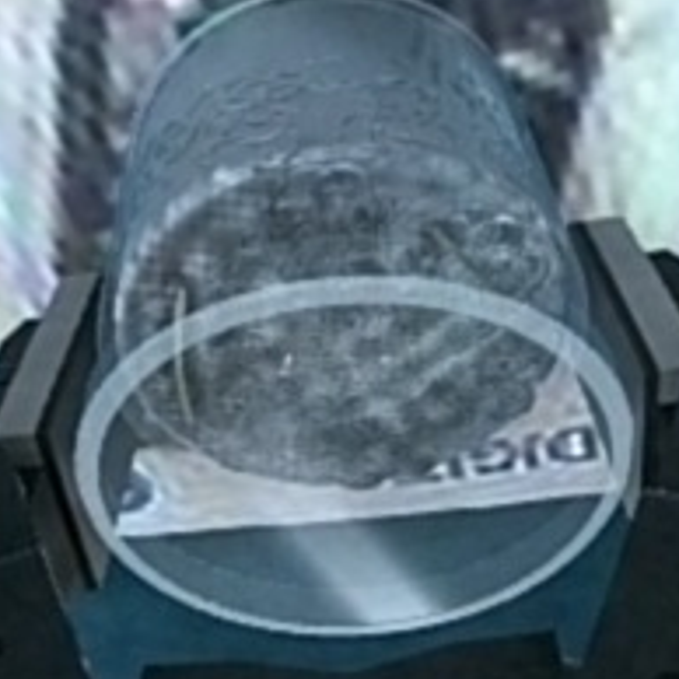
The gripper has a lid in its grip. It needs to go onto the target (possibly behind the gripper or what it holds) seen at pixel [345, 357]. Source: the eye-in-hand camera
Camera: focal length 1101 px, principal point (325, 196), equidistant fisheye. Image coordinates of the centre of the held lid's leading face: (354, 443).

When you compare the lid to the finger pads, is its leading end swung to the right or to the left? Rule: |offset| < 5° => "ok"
ok
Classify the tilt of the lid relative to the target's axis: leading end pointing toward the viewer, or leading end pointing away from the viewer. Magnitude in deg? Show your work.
If it were straight, the lid would be seen about 48° from end-on
It's seen about 49° from end-on
Its back end leans 49 - 48 = 1° away from the viewer, so its leading end points toward the viewer
Answer: Toward, 1°
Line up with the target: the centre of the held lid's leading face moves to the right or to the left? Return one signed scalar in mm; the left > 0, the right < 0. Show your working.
Leading end at (354, 443), target at (345, 357)
Gap along the axis ≈ 11.4 mm
Pushed straight on, it lands at (347, 371)
Its miss has a component of 0.1 px to the right
Scale that way ≈ 8.58 px/mm
Offset = 0.1 / 8.58 = 0.0 mm
Answer: 0.0
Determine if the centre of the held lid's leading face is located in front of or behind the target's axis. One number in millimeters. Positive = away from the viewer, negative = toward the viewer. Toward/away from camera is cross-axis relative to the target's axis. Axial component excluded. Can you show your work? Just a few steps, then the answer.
Leading end at (354, 443), target at (345, 357)
Gap along the axis ≈ 11.4 mm
Pushed straight on, it lands at (347, 371)
Its miss has a component of 14.9 px away from the viewer
Scale that way ≈ 6.12 px/mm
Offset = 14.9 / 6.12 = 2.4 mm
Answer: +2.4
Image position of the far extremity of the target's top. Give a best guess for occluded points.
(360, 511)
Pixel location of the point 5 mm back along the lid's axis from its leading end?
(356, 479)
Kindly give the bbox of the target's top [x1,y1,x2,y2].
[94, 145, 589, 512]
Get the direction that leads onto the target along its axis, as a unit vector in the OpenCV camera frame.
[-0.05, -0.58, 0.81]
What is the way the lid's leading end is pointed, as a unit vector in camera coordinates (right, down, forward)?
[-0.03, -0.59, 0.80]
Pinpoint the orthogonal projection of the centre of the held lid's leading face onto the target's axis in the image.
(352, 429)
